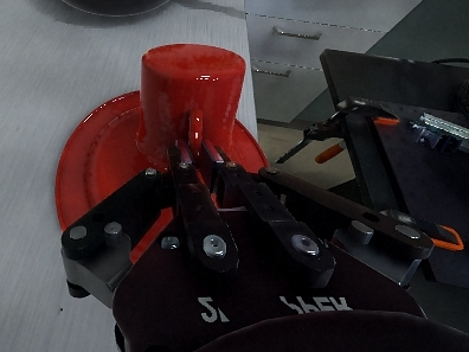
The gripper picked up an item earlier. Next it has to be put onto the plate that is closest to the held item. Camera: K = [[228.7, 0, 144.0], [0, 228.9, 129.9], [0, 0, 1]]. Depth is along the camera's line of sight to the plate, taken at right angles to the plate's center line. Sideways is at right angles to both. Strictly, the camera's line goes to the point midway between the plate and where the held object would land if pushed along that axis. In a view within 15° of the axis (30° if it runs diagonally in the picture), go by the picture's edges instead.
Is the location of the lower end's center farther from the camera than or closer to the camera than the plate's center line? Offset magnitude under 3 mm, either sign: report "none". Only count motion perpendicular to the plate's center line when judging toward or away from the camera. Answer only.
farther
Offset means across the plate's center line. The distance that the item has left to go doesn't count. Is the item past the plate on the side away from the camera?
Yes
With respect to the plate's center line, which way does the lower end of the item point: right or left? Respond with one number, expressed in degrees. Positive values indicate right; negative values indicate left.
11.6
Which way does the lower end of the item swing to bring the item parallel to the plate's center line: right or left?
left
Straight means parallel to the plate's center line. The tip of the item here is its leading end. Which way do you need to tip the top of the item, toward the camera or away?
toward
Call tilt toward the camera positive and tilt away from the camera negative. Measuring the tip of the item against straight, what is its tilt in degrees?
+22.6°
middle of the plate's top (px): (168, 166)
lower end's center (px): (182, 139)
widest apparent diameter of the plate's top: 130 px
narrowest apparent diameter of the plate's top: 119 px
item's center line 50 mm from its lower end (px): (188, 92)
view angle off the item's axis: 53.6°
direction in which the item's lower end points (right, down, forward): [0.00, 0.82, 0.57]
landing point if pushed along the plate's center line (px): (175, 158)
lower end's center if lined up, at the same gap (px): (174, 149)
